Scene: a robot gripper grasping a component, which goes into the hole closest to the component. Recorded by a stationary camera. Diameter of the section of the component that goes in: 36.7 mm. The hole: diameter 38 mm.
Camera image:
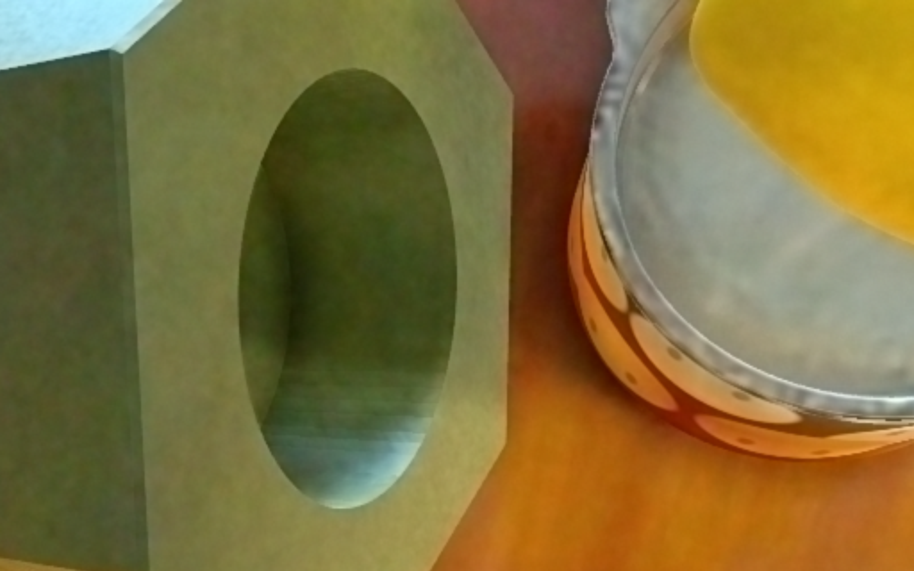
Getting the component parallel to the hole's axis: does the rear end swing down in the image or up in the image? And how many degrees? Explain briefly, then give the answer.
Leading end at [693, 41]
10 mm back along its center line: [835, 14]
If it were straight, that would be at [837, 21]
The difference has a component of 5.9 px up in the image
At about 14.7 px/mm, that's 5.9 / 14.7 = 0.4 mm
Its rear end leans asin(0.4 / 10) = 2° that way, so its leading end points down in the image
Final answer: Down, 2 degrees
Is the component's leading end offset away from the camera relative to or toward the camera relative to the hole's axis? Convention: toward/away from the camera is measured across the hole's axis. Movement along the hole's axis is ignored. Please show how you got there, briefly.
Leading end at [693, 41], hole at [360, 296]
Gap along the axis ≈ 23.9 mm
Pushed straight in, it lands at [415, 81]
Its miss has a component of 58.7 px away from the camera
Scale that way ≈ 5.44 px/mm
Offset = 58.7 / 5.44 = 10.8 mm
Final answer: Away
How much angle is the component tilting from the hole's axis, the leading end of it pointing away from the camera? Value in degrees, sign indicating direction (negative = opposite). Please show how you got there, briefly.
If it were straight, the component would be seen about 73° from end-on
It's seen about 70° from end-on
Its rear end leans 73 - 70 = 3° toward the camera, so its leading end points away from the camera
Final answer: 3
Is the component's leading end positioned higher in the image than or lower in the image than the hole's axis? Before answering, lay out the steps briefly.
Leading end at [693, 41], hole at [360, 296]
Gap along the axis ≈ 23.9 mm
Pushed straight in, it lands at [415, 81]
Its miss has a component of 209.2 px up in the image
Scale that way ≈ 11.54 px/mm
Offset = 209.2 / 11.54 = 18.1 mm
Final answer: Higher
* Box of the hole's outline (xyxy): [238, 68, 456, 508]
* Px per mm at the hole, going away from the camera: 5.8
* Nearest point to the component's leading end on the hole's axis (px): [637, 289]
